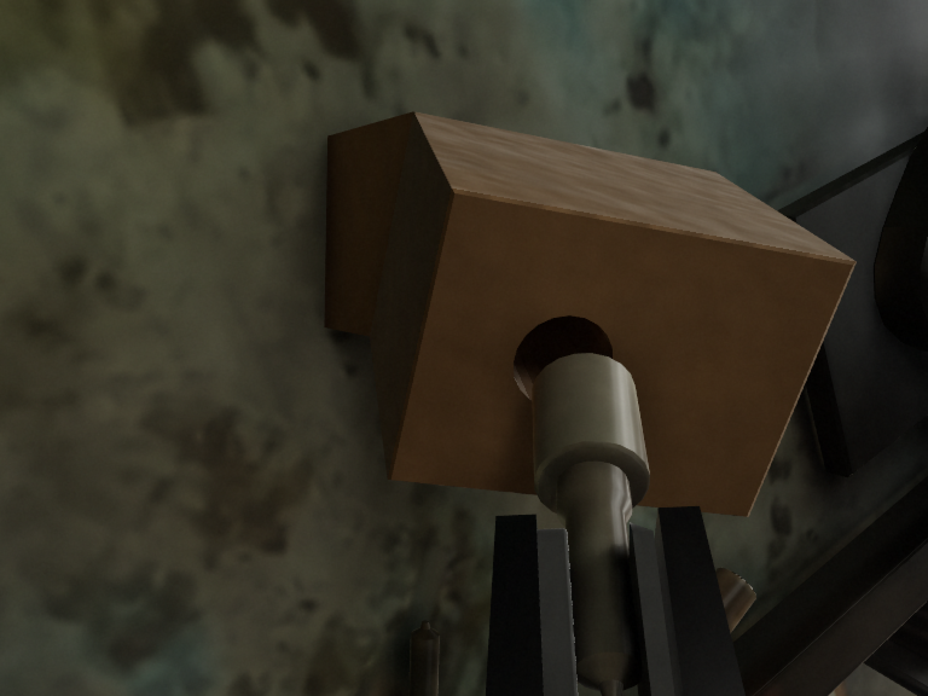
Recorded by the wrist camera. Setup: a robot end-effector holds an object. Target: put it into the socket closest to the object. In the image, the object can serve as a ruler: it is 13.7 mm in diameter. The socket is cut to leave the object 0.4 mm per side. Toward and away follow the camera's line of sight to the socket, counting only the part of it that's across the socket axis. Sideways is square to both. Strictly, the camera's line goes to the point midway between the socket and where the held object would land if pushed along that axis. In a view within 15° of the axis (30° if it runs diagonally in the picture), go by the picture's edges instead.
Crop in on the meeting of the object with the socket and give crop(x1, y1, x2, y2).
crop(440, 236, 900, 696)
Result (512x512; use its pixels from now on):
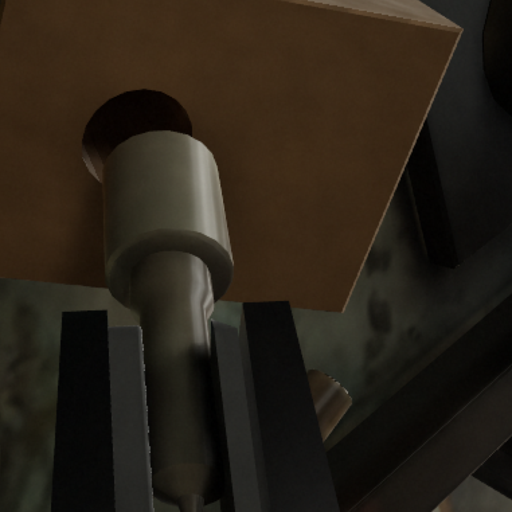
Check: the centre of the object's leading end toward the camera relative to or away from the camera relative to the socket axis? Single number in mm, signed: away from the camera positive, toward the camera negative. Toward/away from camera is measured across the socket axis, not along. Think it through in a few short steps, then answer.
Leading end at (159, 173), socket at (137, 141)
Gap along the axis ≈ 8.6 mm
Pushed straight in, it lands at (141, 141)
Its miss has a component of 2.1 px away from the camera
Scale that way ≈ 6.68 px/mm
Offset = 2.1 / 6.68 = 0.3 mm
Answer: 0.3
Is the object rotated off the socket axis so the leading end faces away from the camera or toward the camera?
Toward
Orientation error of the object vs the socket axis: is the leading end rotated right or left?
Right
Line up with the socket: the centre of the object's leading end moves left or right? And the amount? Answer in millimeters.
Left, 0.4 mm
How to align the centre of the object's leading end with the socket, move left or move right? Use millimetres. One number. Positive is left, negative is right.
0.4
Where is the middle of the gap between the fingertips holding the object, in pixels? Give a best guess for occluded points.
(174, 354)
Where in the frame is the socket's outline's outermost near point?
(112, 97)
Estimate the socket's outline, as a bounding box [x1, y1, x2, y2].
[81, 88, 192, 191]
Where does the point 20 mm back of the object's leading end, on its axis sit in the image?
(171, 297)
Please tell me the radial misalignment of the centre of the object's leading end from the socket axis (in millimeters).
0.5 mm
